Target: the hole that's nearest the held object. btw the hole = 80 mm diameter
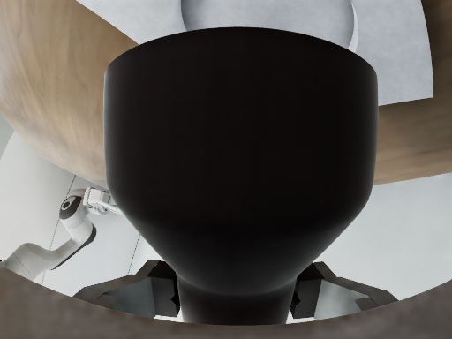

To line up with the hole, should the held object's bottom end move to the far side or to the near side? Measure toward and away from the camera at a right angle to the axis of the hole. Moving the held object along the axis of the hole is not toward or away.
Far side
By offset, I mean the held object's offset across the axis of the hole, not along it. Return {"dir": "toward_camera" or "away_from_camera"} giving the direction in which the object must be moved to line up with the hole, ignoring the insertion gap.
{"dir": "away_from_camera"}
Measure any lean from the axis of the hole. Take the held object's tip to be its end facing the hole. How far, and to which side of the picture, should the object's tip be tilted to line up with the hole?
16.5° to the right
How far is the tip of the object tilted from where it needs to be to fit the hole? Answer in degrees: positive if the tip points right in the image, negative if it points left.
-16.5°
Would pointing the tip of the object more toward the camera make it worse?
Yes
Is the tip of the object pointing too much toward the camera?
Yes
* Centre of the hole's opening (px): (260, 36)
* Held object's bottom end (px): (240, 82)
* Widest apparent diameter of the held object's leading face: 271 px
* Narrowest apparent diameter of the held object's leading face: 74 px
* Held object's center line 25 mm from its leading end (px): (239, 162)
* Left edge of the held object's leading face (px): (121, 88)
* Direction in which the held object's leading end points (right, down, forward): [0.01, -0.98, -0.18]
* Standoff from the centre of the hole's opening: 33.4 mm
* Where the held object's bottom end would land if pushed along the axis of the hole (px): (258, 28)
